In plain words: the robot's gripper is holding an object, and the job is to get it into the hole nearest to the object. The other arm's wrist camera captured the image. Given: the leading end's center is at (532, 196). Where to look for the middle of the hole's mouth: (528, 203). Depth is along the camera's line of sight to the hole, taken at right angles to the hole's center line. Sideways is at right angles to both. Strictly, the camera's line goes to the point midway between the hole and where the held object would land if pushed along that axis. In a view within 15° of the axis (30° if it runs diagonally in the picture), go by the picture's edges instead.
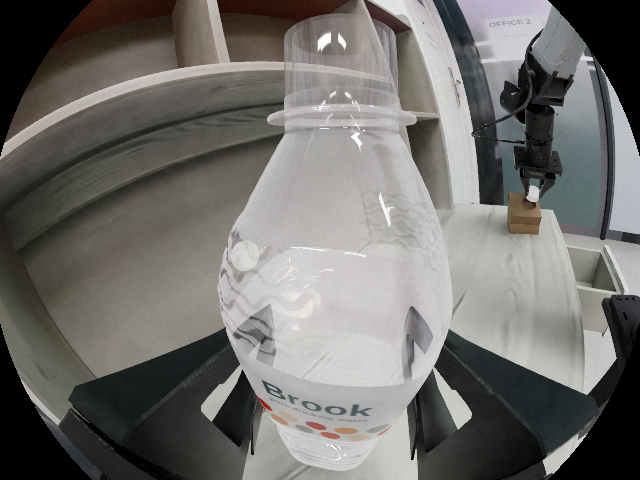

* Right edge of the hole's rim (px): (535, 205)
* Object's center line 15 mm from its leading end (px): (533, 191)
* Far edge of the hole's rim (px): (529, 198)
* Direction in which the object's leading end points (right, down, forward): [0.49, 0.58, 0.65]
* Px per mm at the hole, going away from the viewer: 0.3
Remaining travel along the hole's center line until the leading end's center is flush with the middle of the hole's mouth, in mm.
Unclear at this size: roughly 0 to 37 mm. A closer look would settle it.
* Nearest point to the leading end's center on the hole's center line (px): (529, 199)
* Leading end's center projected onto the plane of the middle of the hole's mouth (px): (531, 200)
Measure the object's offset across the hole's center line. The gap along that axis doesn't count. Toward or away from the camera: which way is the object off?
Away from the camera
